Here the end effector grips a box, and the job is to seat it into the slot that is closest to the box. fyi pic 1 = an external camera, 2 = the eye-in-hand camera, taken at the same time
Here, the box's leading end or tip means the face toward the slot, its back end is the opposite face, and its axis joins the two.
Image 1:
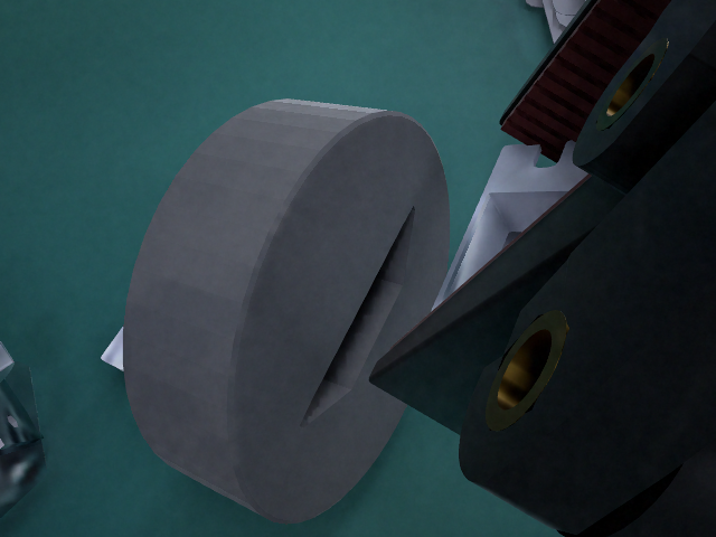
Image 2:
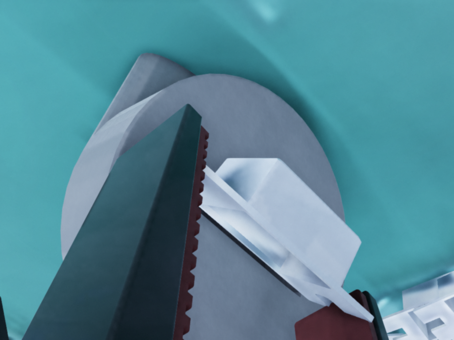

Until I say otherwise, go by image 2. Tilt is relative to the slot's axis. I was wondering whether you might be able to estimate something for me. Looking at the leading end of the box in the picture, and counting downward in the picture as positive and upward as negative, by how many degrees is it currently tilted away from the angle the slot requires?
-8.4°
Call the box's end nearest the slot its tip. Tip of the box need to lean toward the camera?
Yes
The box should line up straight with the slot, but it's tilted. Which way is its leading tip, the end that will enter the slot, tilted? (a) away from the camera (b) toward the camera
a
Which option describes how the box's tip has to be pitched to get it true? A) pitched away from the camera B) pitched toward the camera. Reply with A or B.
B
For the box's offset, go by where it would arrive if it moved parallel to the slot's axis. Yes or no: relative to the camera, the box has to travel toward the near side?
No
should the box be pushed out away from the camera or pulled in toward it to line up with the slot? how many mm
pushed out away from the camera, 18.9 mm
